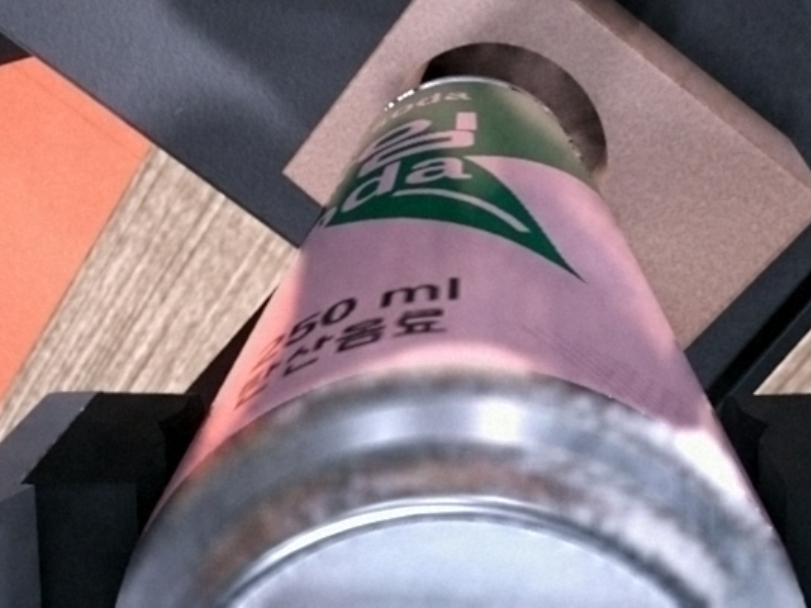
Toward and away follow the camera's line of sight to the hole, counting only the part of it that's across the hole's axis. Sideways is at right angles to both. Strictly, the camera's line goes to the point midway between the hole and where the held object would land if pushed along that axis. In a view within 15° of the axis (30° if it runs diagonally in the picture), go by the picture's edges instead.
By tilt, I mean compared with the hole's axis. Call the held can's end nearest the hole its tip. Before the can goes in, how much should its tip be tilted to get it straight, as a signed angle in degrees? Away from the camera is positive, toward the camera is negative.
-7°
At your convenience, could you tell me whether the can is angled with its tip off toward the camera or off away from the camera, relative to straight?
Away
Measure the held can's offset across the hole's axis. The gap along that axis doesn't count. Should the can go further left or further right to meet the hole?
right
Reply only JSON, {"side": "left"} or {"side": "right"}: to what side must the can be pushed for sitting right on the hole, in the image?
{"side": "right"}
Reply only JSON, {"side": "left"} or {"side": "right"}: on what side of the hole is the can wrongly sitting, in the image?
{"side": "left"}
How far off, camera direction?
5.2 mm too far from the camera.
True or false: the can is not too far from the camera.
False
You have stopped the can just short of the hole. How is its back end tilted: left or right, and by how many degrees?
Right, 8°
